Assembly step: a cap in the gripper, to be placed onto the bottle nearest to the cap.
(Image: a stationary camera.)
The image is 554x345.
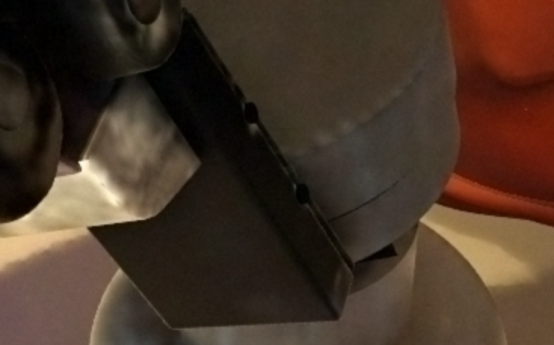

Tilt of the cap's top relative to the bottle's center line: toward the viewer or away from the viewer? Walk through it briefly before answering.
Leading end at [289, 155]
10 mm back along its center line: [270, 94]
If it were straight, that would be at [288, 89]
The difference has a component of 2.8 px toward the viewer
At about 5.61 px/mm, that's 2.8 / 5.61 = 0.5 mm
Its top leans asin(0.5 / 10) = 3° that way, so its leading end points away from the viewer
So: Toward

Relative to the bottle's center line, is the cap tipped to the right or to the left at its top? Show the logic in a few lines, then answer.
Leading end at [289, 155]
10 mm back along its center line: [270, 94]
If it were straight, that would be at [288, 89]
The difference has a component of 18.7 px to the left
At about 9.07 px/mm, that's 18.7 / 9.07 = 2.1 mm
Its top leans asin(2.1 / 10) = 12° that way, so its leading end points to the right
So: Left

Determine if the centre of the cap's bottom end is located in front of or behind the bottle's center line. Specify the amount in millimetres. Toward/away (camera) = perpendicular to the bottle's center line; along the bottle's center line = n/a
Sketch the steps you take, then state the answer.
Leading end at [289, 155], bottle at [287, 210]
Gap along the axis ≈ 8.5 mm
Pushed straight on, it lands at [290, 206]
Its miss has a component of 4.4 px away from the viewer
Scale that way ≈ 5.66 px/mm
Offset = 4.4 / 5.66 = 0.8 mm
So: Behind, 0.8 mm
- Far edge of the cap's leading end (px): [286, 51]
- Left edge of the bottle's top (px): [160, 214]
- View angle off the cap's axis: 46 degrees
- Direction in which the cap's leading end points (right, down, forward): [0.37, 0.63, 0.68]
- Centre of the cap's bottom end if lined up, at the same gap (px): [286, 159]
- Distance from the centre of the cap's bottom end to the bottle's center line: 0.9 mm
